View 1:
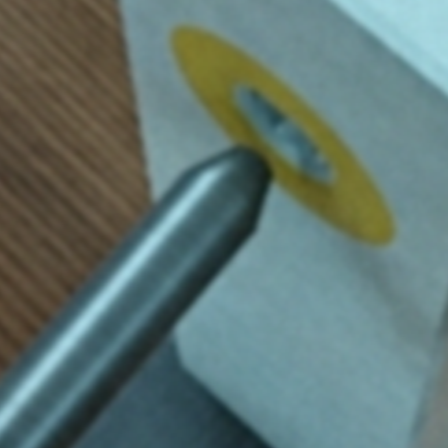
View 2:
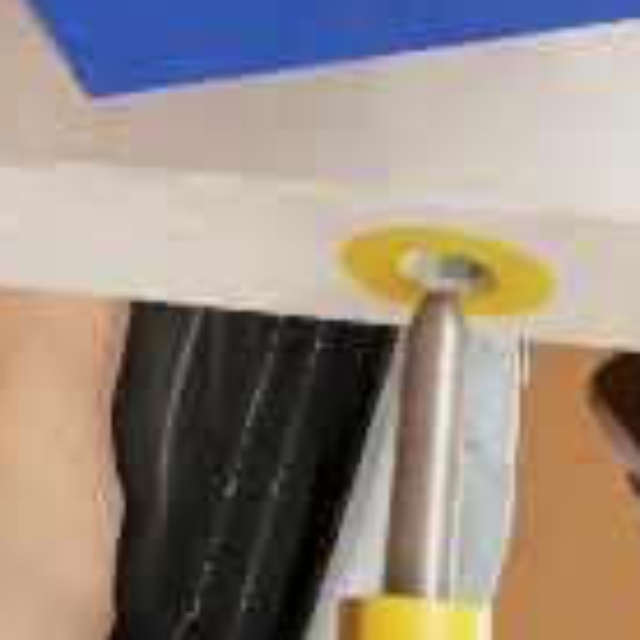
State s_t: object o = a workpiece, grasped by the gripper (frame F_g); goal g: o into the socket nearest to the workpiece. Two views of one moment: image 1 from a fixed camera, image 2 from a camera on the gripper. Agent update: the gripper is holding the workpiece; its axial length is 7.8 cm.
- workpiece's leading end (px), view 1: x=256, y=158
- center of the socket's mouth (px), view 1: x=280, y=135
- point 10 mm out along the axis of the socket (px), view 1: x=200, y=218
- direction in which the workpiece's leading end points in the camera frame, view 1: [0.62, -0.69, 0.37]
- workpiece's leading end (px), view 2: x=441, y=294
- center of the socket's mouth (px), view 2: x=446, y=273
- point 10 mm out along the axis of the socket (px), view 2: x=433, y=351
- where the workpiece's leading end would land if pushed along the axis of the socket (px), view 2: x=445, y=272
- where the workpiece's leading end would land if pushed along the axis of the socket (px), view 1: x=279, y=135
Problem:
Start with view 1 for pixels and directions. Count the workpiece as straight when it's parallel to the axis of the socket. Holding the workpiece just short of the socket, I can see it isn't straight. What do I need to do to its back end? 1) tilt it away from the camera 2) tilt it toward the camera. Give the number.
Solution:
1
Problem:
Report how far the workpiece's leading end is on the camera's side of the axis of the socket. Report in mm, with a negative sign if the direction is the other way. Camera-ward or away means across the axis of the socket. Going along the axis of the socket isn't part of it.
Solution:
-0.2
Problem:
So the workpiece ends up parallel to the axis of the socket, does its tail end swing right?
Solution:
no
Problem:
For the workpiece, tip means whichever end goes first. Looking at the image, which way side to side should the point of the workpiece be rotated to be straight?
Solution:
Right
